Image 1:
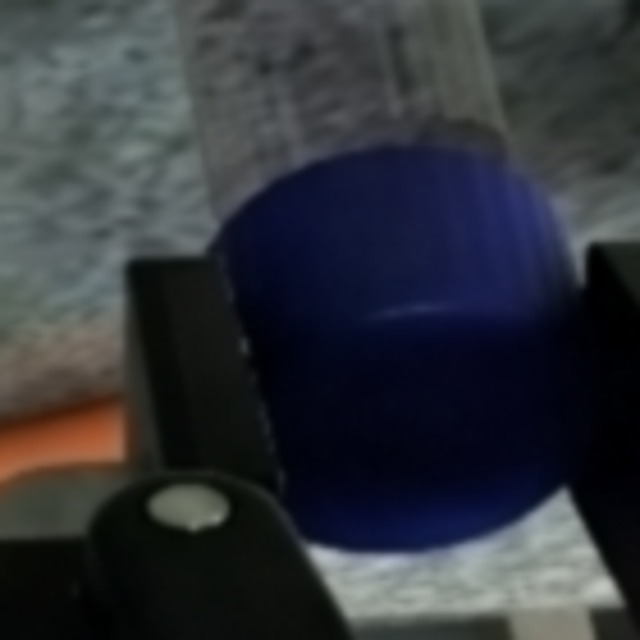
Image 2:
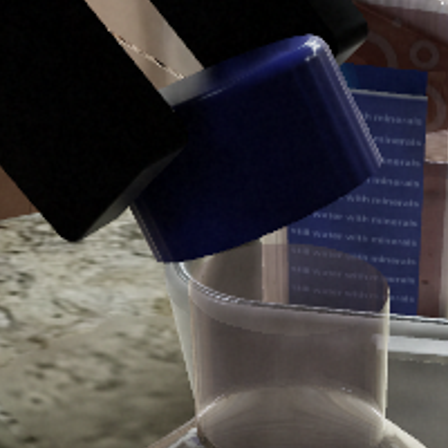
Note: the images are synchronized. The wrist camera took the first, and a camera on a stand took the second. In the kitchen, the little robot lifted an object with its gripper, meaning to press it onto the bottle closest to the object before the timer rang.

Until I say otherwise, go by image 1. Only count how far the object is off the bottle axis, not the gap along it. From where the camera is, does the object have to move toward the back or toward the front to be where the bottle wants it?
back
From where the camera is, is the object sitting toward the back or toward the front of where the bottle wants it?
front
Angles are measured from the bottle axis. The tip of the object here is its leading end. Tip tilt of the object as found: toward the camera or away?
As found, the tip is tilted 27.8° away from the camera.
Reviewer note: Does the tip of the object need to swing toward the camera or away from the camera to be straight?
The tip needs to swing 27.8° toward the camera.
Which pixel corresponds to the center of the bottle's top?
(357,181)
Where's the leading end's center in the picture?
(380,289)
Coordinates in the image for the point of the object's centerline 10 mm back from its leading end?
(399,376)
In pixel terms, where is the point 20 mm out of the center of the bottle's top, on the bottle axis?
(405,405)
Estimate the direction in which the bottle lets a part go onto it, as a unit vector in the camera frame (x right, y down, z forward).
[-0.15, -0.94, 0.32]
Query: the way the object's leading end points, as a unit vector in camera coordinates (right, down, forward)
[-0.03, -0.70, 0.72]
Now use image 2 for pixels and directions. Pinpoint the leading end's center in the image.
(269,206)
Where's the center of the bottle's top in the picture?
(290,287)
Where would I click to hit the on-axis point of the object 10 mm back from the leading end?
(232,132)
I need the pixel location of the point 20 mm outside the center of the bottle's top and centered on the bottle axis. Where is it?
(288,140)
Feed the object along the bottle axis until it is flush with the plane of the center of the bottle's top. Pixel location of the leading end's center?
(270,282)
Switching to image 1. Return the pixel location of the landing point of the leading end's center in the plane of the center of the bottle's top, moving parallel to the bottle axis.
(355,170)
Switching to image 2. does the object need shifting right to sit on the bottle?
yes
